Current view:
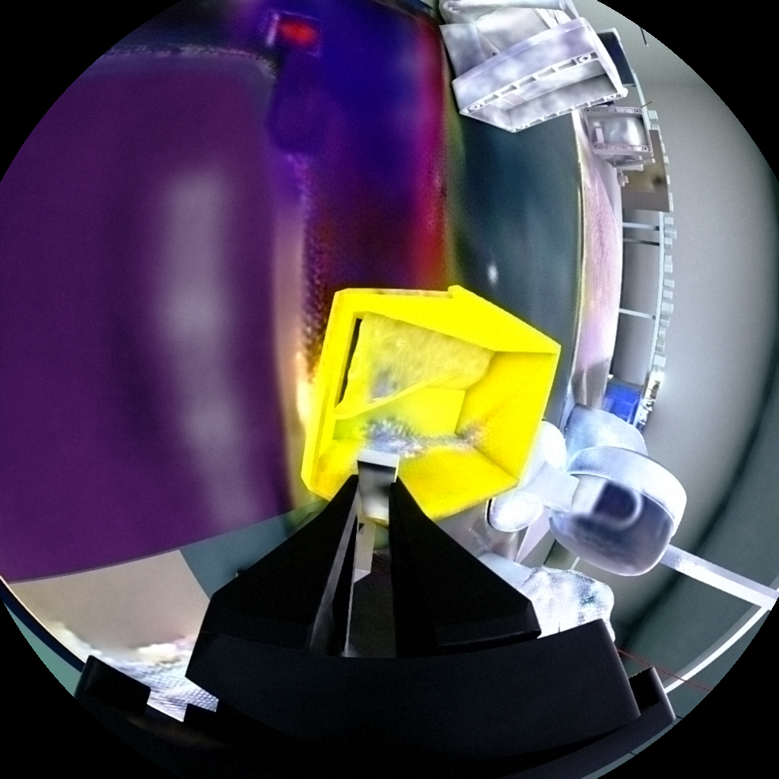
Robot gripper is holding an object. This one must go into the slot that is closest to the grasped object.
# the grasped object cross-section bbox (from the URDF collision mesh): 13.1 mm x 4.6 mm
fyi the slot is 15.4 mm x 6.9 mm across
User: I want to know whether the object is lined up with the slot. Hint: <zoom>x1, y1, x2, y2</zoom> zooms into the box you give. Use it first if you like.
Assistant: <zoom>330, 430, 470, 570</zoom>
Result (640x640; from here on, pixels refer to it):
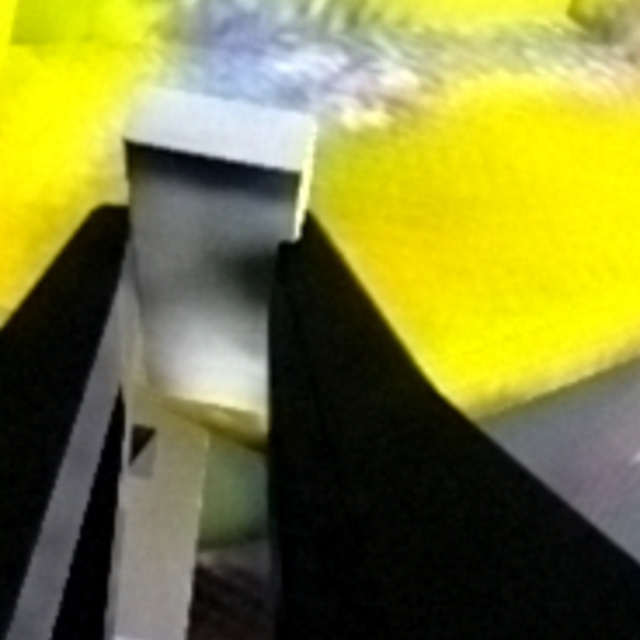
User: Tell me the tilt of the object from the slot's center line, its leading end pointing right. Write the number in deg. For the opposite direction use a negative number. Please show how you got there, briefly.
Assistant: Leading end at (211, 382)
50 mm back along its center line: (220, 160)
If it were straight, that would be at (394, 146)
The difference has a component of 169.4 px left
At about 13.06 px/mm, that's 169.4 / 13.06 = 13.0 mm
Its back end leans asin(13.0 / 50) = 15° that way, so its leading end points right
=> 15
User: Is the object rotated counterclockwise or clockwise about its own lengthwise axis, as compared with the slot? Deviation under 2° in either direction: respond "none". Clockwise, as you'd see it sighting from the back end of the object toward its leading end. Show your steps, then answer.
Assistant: Across its leading end, its midline runs from (150, 370) to (274, 394)
Matched to the slot, that would run from (149, 375) to (274, 389)
So it's rolled about 5° clockwise
=> clockwise
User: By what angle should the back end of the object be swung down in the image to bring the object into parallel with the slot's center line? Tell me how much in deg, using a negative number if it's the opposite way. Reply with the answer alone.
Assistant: -3
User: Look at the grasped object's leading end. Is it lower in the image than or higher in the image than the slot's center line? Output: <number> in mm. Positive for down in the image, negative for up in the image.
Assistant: 1.7
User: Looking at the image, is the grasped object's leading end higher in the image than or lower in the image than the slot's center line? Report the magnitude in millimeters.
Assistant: lower, 1.7 mm
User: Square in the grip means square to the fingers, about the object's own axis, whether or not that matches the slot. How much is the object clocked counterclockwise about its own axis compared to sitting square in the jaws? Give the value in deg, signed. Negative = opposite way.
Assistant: -10
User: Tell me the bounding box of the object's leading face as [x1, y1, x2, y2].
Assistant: [145, 351, 277, 414]
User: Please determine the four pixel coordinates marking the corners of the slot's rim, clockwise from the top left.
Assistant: (35, 401), (159, 428), (152, 480), (25, 453)
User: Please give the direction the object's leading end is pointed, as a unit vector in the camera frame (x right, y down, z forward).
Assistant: [-0.05, 0.67, 0.74]
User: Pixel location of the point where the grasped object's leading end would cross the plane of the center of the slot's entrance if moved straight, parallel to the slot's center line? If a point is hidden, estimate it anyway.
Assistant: (148, 461)
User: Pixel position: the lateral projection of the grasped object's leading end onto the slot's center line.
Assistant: (147, 359)
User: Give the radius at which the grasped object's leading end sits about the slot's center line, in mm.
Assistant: 7.1 mm
